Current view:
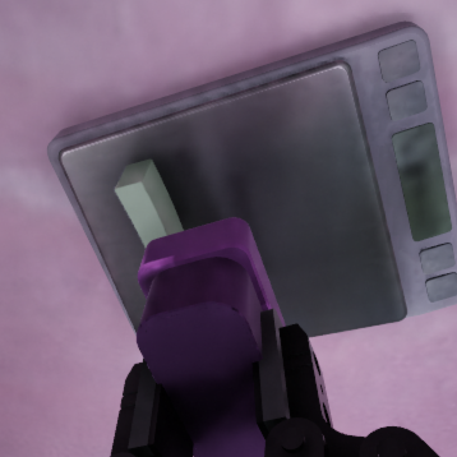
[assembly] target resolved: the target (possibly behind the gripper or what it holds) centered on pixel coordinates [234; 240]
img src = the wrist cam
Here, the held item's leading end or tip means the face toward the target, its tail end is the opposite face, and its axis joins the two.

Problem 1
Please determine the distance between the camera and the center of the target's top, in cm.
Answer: 20.4 cm
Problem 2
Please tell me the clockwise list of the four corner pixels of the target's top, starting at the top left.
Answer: [47, 154], [351, 56], [410, 320], [151, 370]
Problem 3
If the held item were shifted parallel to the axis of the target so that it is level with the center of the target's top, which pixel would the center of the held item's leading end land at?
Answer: [230, 260]
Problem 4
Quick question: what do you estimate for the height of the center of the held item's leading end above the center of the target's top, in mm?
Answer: 30.0
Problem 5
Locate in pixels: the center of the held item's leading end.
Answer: [227, 310]
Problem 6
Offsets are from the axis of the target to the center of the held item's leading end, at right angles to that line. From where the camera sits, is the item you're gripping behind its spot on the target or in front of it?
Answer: Behind
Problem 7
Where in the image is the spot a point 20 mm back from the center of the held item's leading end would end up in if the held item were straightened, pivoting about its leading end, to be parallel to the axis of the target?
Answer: [223, 353]
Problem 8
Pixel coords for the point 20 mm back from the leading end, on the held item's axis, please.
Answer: [223, 351]
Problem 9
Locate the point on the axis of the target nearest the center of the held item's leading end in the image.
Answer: [231, 288]
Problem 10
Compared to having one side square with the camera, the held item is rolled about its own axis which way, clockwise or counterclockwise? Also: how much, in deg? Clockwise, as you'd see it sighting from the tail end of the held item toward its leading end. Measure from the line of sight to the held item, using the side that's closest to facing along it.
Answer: 23 degrees counterclockwise
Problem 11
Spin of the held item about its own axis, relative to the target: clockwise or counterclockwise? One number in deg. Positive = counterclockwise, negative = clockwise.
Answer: 1
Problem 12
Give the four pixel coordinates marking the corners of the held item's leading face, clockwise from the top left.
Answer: [142, 240], [244, 211], [304, 375], [212, 393]
